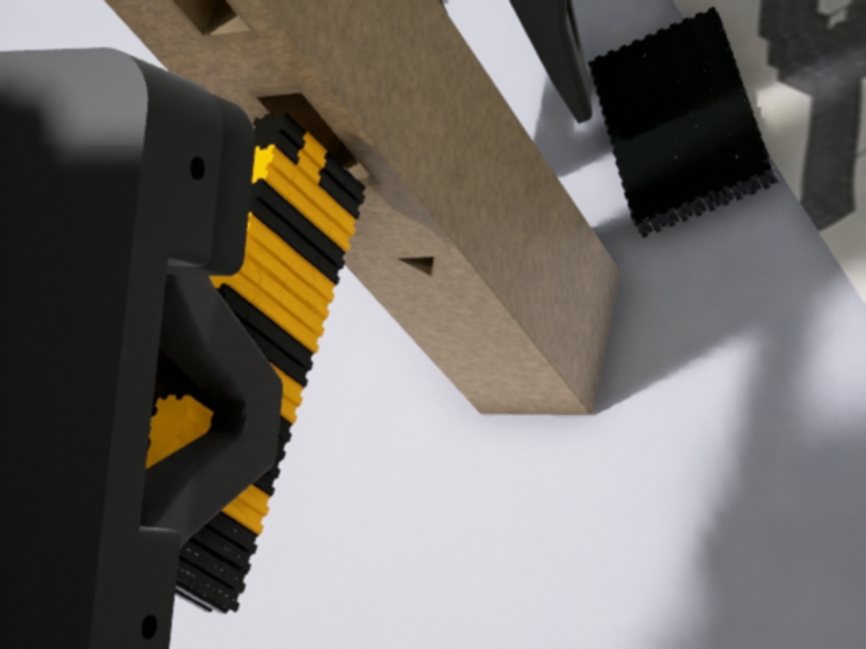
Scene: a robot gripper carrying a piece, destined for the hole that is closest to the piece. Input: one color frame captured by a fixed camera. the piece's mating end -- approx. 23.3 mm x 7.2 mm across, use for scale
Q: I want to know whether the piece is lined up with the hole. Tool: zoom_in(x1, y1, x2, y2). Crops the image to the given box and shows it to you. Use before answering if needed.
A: zoom_in(120, 50, 490, 420)
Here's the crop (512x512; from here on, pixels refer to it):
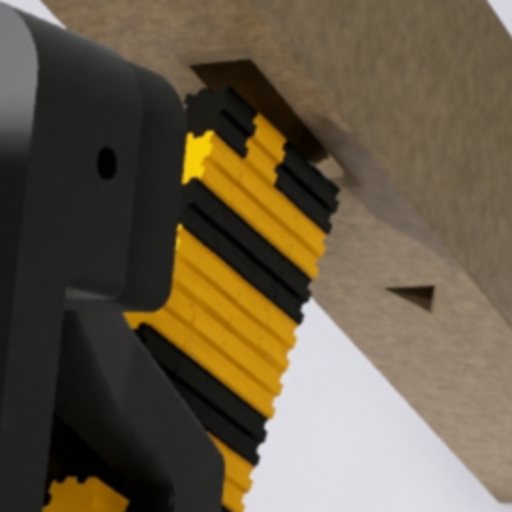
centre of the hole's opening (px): (269,122)
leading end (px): (266,140)
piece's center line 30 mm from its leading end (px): (194,358)
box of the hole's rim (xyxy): [187, 58, 348, 180]
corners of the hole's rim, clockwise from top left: (187,65), (251,58), (348,176), (287,180)
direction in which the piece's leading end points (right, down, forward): [0.25, -0.88, 0.40]
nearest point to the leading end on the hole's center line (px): (263,142)
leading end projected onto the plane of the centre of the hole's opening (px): (272,120)
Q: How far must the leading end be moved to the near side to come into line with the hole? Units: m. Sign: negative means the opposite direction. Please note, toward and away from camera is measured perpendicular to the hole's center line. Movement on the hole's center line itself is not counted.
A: -0.001
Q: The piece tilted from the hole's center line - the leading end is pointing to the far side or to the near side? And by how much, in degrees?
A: near side, 2°
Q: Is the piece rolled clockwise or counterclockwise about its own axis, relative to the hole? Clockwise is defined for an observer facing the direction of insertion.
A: counterclockwise
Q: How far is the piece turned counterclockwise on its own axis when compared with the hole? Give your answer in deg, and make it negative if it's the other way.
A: 7
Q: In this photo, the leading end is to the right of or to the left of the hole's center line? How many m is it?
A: 0.000 m
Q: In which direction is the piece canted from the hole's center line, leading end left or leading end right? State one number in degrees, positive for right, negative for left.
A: 1
